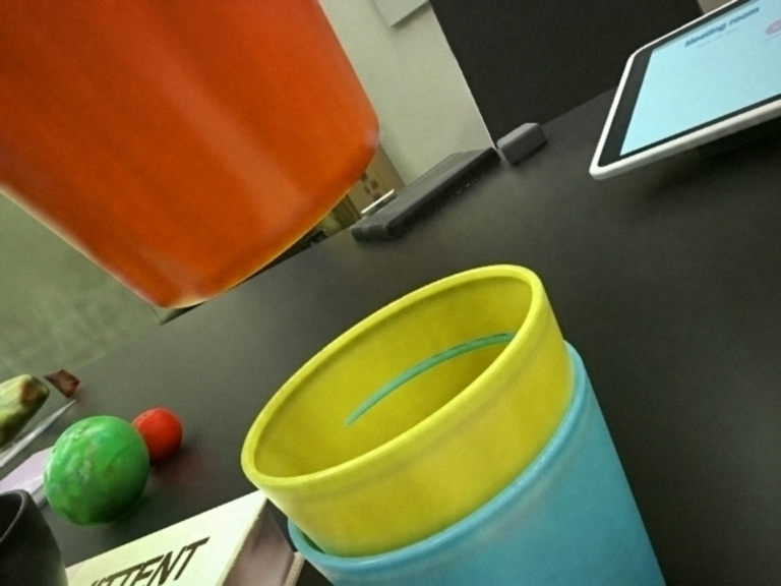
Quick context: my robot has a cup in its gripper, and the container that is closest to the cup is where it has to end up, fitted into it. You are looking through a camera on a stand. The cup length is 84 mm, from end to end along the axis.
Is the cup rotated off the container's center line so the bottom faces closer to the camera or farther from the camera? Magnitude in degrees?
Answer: Farther, 8 degrees
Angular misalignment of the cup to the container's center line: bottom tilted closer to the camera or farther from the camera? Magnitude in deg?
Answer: Farther, 8 degrees
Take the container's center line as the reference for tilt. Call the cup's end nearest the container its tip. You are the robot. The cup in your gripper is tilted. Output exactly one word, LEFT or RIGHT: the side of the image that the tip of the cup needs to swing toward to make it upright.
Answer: LEFT
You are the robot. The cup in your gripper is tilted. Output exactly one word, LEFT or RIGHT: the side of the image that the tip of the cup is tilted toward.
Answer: RIGHT
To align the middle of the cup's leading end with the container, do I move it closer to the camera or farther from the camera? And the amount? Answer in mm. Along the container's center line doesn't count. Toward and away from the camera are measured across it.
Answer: Farther, 6.6 mm
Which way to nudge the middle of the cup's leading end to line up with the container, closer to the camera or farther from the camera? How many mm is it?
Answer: Farther, 6.6 mm
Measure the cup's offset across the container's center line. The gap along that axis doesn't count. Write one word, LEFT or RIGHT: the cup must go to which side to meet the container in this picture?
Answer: RIGHT
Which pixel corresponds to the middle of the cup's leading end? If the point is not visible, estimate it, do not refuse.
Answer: (277, 222)
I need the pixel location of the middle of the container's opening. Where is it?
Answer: (384, 359)
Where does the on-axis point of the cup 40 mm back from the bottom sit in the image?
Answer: (130, 48)
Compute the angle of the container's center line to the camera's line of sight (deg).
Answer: 71 degrees
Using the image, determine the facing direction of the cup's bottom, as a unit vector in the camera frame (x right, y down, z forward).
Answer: [0.57, 0.72, 0.39]
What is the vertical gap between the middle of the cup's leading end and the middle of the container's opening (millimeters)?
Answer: 39.2 mm
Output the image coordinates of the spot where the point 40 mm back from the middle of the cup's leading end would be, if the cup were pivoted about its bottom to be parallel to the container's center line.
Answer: (155, 39)
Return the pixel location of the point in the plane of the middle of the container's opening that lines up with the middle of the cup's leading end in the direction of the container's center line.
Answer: (378, 375)
